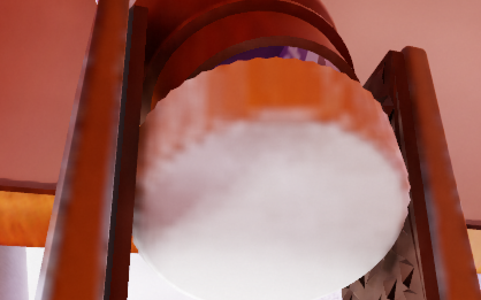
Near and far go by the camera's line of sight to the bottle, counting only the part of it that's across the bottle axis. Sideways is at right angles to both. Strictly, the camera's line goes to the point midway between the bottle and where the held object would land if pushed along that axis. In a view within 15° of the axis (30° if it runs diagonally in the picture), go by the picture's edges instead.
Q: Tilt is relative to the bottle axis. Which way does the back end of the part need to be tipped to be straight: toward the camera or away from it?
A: The back end needs to be tipped toward the camera.
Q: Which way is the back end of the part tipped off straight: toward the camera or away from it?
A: The back end is tipped away from the camera.
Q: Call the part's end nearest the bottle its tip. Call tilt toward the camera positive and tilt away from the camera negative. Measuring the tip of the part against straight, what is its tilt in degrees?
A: +5°
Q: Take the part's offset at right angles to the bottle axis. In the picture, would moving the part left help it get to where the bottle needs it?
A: No
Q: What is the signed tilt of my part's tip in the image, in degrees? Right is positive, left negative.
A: 12°
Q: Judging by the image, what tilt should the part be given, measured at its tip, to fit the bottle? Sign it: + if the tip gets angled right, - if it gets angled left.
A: -12°
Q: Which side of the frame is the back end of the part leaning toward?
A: Left
